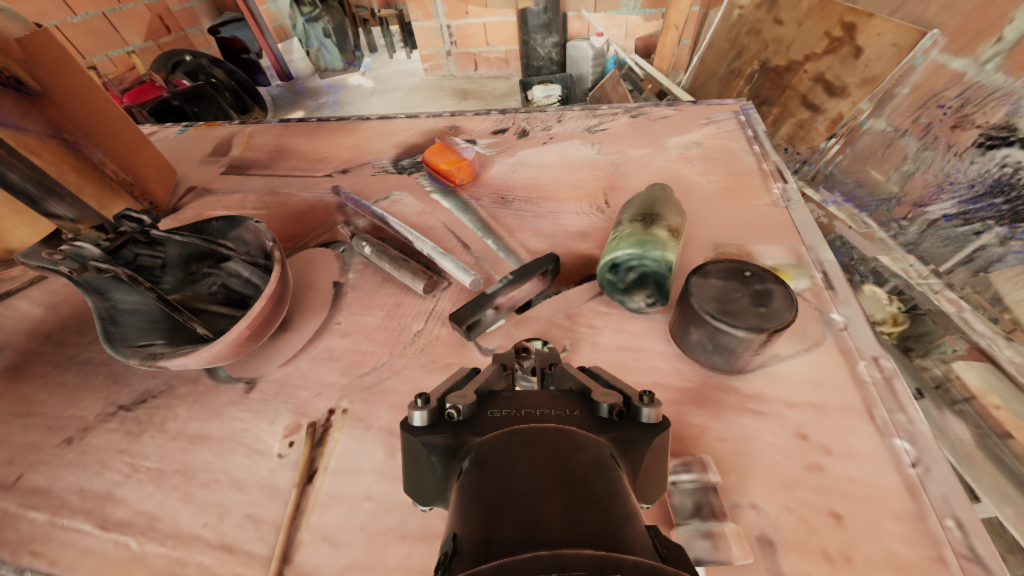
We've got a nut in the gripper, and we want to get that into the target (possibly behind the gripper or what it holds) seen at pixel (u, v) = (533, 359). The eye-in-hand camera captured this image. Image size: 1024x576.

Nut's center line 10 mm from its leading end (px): (523, 350)
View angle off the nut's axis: 28 deg
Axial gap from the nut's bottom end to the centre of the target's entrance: 4 mm
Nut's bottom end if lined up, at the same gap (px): (533, 357)
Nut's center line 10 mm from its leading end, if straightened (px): (522, 350)
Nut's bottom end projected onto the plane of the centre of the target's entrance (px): (524, 360)
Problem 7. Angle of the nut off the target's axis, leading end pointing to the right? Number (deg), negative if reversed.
-5
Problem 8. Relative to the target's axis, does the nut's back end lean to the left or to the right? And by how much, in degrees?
Right, 5 deg
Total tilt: 5 deg
